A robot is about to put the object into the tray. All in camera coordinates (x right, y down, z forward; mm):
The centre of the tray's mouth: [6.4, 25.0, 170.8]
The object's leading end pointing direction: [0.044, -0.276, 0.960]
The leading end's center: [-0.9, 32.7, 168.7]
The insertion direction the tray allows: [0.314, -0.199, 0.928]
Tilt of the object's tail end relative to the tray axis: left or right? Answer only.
right
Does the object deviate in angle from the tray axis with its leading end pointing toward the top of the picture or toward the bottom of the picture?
up
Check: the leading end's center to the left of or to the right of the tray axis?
left
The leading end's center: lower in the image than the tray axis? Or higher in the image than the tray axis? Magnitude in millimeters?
7.1 mm lower
